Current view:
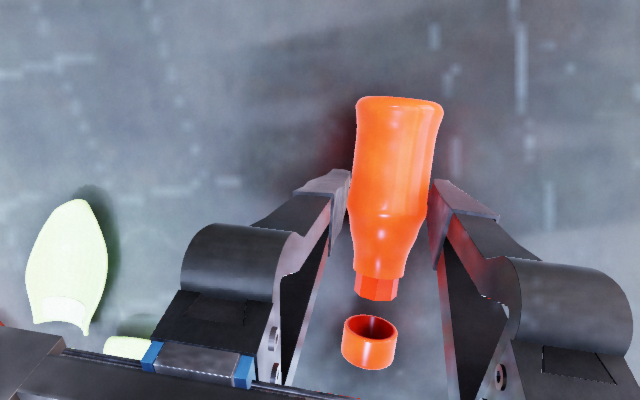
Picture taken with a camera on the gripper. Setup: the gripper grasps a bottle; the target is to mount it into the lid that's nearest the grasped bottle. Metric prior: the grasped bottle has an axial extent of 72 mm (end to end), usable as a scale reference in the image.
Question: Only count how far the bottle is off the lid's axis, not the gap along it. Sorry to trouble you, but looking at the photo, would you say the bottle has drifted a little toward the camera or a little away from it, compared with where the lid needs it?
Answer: away
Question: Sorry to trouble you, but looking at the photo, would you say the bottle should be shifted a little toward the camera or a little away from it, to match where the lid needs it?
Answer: toward
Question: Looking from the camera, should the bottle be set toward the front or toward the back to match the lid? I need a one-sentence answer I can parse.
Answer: It should be set toward the front.
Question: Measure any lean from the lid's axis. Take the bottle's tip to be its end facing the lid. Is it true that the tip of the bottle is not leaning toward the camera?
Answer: No
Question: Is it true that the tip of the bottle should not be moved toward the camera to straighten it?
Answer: Yes
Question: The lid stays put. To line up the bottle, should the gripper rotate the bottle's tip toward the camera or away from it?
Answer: Rotate the tip 2° away from the camera.
